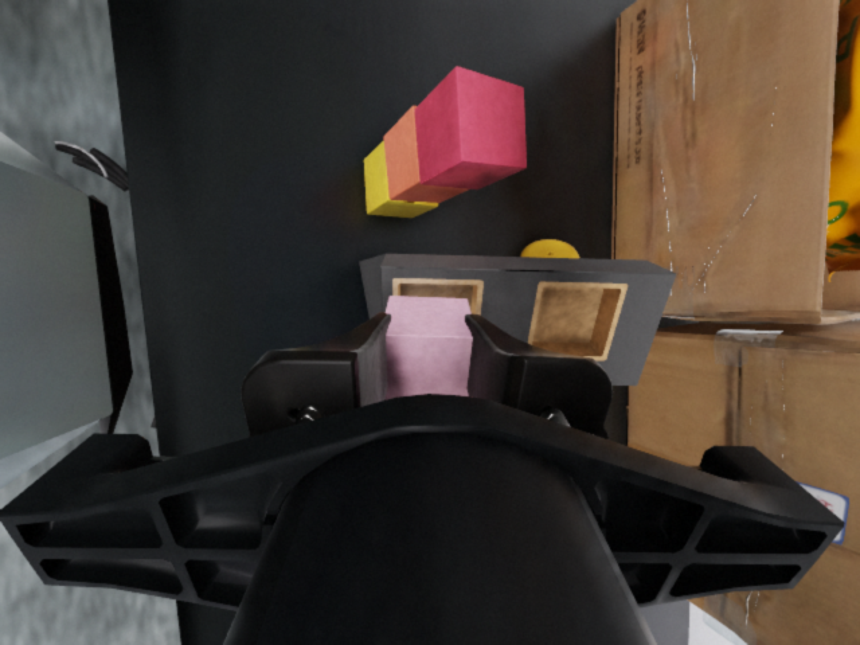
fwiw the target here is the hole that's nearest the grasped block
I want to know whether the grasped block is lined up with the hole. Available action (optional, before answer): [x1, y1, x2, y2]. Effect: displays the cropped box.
[360, 210, 540, 390]
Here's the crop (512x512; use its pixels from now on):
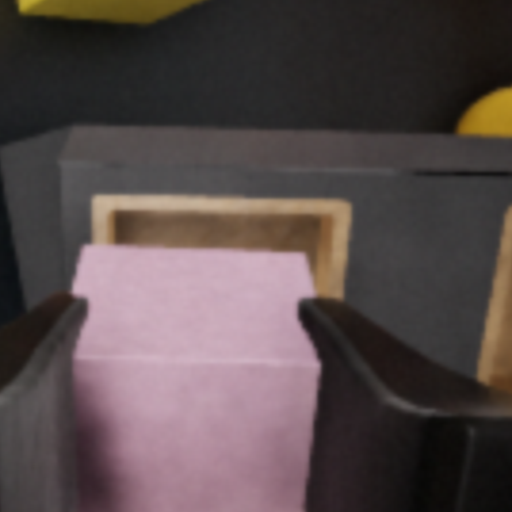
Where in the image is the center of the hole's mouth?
(216, 315)
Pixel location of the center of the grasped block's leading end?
(189, 343)
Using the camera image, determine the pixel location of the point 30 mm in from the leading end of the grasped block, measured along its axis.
(190, 456)
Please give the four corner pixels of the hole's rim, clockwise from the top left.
(106, 209), (335, 214), (317, 411), (109, 407)
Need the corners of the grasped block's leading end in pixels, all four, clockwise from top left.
(79, 242), (306, 250), (286, 432), (83, 426)
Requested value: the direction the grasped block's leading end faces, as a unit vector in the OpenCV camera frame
[-0.01, -0.50, 0.87]
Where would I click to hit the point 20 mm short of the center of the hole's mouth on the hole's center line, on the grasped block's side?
(219, 368)
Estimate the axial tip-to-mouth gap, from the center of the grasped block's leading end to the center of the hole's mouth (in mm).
14 mm
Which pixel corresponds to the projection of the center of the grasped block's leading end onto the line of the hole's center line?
(218, 351)
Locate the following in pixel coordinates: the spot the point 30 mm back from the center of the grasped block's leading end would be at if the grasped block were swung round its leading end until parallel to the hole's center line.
(189, 442)
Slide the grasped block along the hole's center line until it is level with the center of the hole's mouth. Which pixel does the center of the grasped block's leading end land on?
(189, 307)
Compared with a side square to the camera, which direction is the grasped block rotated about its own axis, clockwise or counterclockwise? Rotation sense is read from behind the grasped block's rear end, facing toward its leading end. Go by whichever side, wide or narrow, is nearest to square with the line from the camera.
clockwise
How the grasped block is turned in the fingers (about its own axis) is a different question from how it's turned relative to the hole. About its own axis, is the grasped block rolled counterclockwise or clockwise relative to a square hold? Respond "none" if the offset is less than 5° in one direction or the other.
none
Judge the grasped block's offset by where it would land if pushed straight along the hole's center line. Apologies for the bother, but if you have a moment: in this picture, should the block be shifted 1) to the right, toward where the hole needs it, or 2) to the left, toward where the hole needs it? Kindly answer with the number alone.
1
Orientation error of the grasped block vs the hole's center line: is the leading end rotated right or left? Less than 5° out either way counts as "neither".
neither
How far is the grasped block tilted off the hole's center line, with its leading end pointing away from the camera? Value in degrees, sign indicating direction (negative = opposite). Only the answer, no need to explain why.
-4
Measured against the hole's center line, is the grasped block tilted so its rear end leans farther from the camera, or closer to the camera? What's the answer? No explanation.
farther
